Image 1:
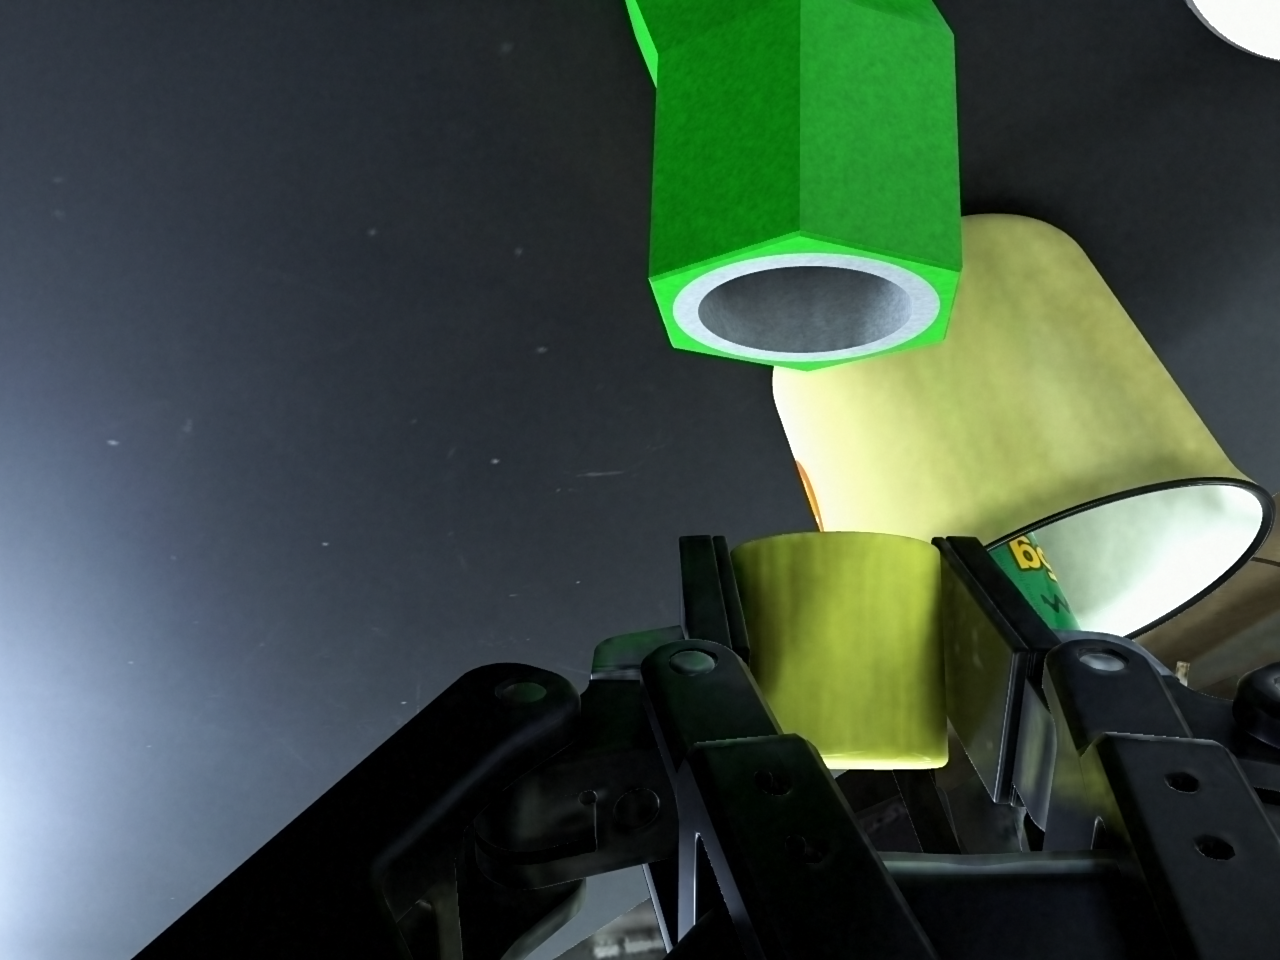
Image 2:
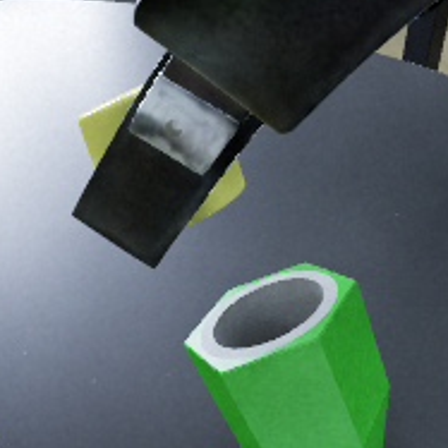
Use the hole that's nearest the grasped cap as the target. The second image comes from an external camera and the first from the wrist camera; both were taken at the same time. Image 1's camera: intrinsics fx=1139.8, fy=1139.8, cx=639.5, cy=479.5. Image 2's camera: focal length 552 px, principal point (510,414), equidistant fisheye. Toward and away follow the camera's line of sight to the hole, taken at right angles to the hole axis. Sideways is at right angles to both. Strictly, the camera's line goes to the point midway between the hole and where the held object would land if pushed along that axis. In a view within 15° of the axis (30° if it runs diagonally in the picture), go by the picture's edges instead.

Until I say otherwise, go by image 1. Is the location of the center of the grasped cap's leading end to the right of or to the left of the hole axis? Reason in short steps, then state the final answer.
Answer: Leading end at (833,554), hole at (804,313)
Gap along the axis ≈ 34.3 mm
Pushed straight in, it lands at (831,336)
Its miss has a component of 27.8 px to the right
Scale that way ≈ 6.74 px/mm
Offset = 27.8 / 6.74 = 4.1 mm
Answer: Right

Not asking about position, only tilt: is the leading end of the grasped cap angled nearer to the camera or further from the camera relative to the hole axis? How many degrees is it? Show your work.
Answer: If it were straight, the grasped cap would be seen about 78° from end-on
It's seen about 78° from end-on
Its back end leans 78 - 78 = 0°
Answer: 0 degrees

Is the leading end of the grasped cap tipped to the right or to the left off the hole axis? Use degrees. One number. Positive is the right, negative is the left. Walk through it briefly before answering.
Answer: Leading end at (833,554)
20 mm back along its center line: (836,693)
If it were straight, that would be at (833,693)
The difference has a component of 2.4 px to the right
At about 7.2 px/mm, that's 2.4 / 7.2 = 0.3 mm
Its back end leans asin(0.3 / 20) = 1° that way, so its leading end points to the left
Answer: -1

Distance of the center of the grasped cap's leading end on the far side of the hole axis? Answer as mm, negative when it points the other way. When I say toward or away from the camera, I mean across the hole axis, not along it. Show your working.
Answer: Image 1: leading end at (833,554), hole at (804,313)
Image 2: leading end at (183,208), hole at (267,310)
Let g be the gap along the axis, d the offset away from image 1's camera, and s the offset to the right in image 1
s ≈ 4.1 mm
In image 1 it looks 34.9 mm out along the axis: 0.92 g + 0.4 d - 0.01 s = 34.9
In image 2 it looks -9.5 mm across the axis (right is positive): -0.98 d - 0.19 s = -9.5
Solving: g = 34.1 mm, d = 8.9 mm
Answer: 8.9
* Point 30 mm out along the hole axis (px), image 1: (803,511)
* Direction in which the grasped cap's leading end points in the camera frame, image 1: [0.03, -0.96, 0.28]
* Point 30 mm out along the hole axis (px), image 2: (226,205)
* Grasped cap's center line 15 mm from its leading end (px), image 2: (161,148)
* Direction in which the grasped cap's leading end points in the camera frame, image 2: [0.08, 0.70, 0.71]
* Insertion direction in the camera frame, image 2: [0.10, 0.71, 0.70]
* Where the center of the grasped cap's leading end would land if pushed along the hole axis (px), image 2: (235,330)
